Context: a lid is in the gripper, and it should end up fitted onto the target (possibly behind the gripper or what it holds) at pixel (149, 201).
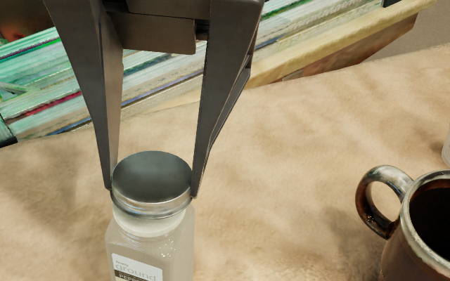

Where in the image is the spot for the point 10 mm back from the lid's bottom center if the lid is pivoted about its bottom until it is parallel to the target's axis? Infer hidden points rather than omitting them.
(151, 178)
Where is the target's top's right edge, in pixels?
(186, 199)
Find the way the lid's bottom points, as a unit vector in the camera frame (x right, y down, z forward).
[-0.08, 0.79, 0.61]
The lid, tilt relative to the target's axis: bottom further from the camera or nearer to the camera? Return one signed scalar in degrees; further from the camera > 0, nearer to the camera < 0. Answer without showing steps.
-11.5
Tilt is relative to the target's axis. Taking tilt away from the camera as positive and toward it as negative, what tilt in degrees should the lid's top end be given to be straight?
-11.5°
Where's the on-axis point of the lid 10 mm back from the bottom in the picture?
(152, 176)
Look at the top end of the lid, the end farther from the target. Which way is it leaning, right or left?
Right
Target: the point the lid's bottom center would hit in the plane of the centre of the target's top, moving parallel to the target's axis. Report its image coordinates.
(152, 195)
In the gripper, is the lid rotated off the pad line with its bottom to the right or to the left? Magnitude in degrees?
left, 0.1°
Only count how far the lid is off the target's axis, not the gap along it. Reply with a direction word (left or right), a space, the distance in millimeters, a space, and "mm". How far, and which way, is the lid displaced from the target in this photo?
right 2 mm
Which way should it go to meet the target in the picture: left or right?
Left
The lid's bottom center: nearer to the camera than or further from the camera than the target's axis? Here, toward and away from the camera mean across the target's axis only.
further
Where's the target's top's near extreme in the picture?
(150, 233)
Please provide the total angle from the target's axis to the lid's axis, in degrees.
11.7°
